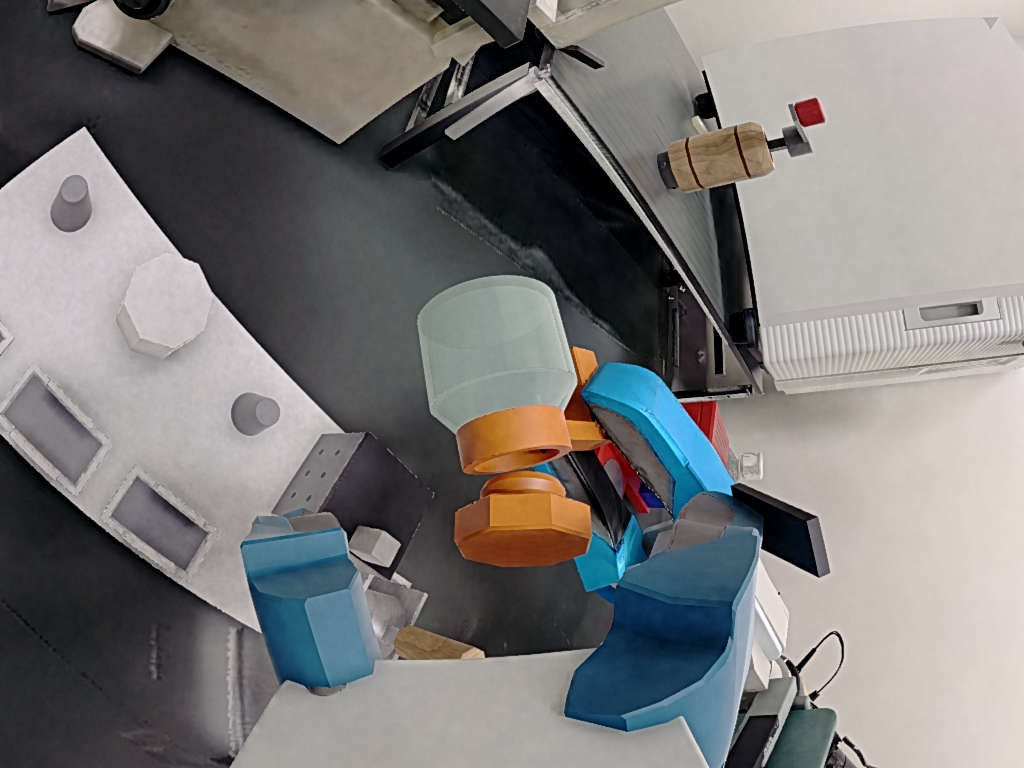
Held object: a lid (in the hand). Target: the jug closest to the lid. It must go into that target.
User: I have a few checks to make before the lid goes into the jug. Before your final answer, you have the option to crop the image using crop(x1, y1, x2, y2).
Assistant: crop(420, 400, 600, 580)
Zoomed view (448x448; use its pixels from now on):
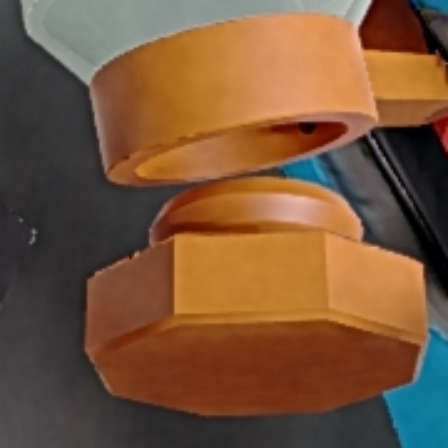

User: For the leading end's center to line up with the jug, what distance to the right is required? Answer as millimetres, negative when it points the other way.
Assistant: 0.3

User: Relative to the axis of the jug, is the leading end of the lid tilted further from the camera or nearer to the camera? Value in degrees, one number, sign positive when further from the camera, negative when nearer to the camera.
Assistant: 18

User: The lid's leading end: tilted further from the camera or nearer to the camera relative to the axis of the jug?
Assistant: further

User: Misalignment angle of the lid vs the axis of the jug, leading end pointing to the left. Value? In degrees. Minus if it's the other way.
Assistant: -9
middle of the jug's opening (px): (242, 151)
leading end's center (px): (255, 220)
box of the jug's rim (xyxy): [134, 120, 349, 179]
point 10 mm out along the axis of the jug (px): (257, 219)
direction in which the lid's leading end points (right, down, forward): [-0.01, -0.80, 0.60]
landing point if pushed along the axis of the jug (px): (241, 152)
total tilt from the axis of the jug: 20 deg
